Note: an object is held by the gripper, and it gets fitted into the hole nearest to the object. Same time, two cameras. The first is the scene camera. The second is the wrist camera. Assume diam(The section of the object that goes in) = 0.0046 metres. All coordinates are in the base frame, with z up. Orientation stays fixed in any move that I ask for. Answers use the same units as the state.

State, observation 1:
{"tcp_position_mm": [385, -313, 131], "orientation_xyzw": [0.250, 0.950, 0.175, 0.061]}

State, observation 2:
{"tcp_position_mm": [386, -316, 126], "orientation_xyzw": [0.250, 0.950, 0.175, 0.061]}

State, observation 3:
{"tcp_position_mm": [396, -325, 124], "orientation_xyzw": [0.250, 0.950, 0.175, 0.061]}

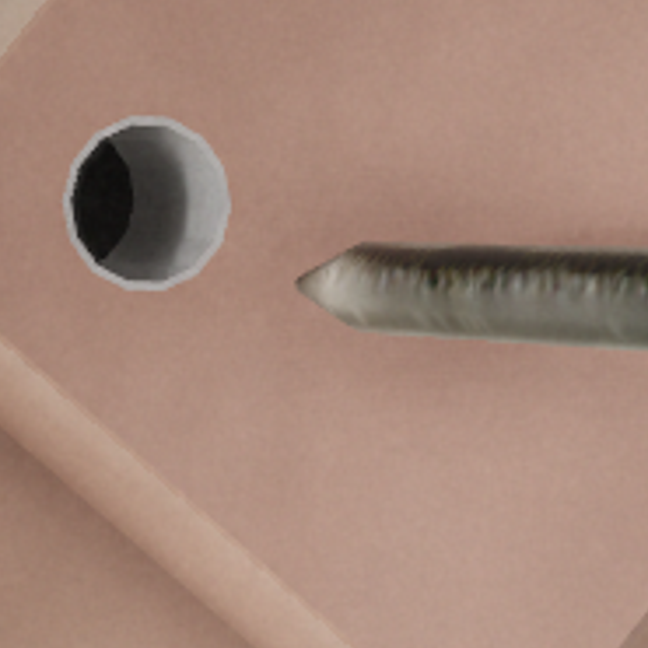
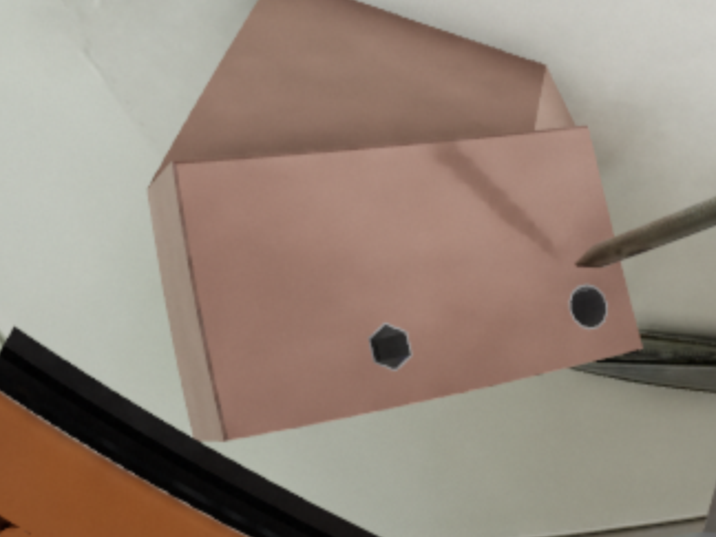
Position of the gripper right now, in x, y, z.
[396, -325, 124]
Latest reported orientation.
[0.250, 0.950, 0.175, 0.061]
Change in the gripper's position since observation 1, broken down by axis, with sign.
[11, -12, -7]
